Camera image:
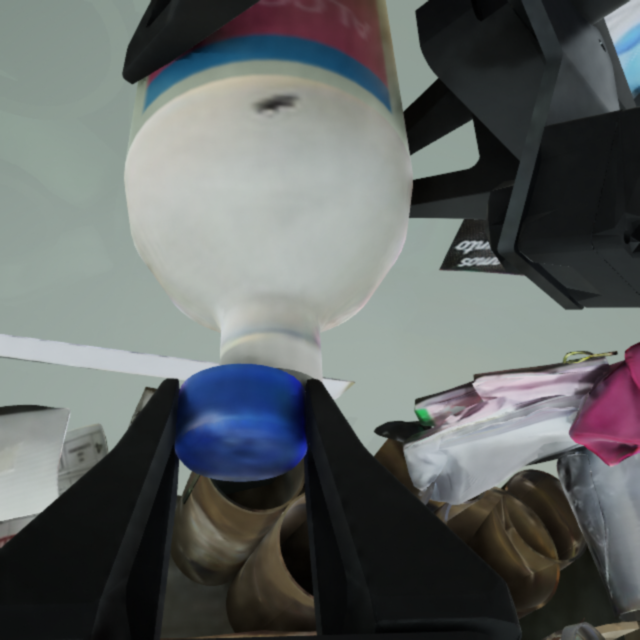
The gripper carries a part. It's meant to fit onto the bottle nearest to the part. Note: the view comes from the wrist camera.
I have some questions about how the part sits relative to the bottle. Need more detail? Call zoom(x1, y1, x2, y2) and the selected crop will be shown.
zoom(100, 240, 370, 510)
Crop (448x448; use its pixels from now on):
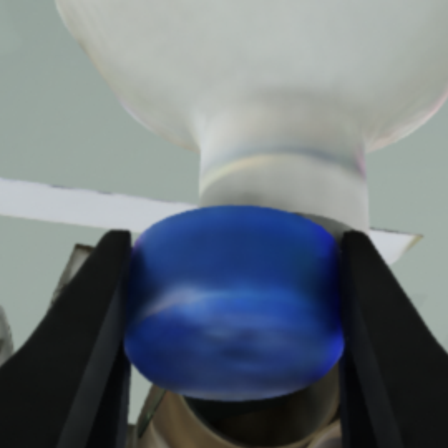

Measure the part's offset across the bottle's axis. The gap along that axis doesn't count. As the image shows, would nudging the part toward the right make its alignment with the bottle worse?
No

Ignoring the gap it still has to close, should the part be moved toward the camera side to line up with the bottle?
No

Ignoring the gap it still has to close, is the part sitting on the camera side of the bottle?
Yes

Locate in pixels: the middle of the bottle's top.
(283, 256)

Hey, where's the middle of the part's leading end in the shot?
(236, 259)

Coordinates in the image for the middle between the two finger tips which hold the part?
(237, 263)

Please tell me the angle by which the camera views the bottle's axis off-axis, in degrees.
61 degrees

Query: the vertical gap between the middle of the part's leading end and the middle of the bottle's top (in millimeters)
2 mm

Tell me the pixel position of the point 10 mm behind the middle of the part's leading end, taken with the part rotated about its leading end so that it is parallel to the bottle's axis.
(235, 326)

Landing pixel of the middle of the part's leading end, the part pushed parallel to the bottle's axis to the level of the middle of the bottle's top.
(237, 245)
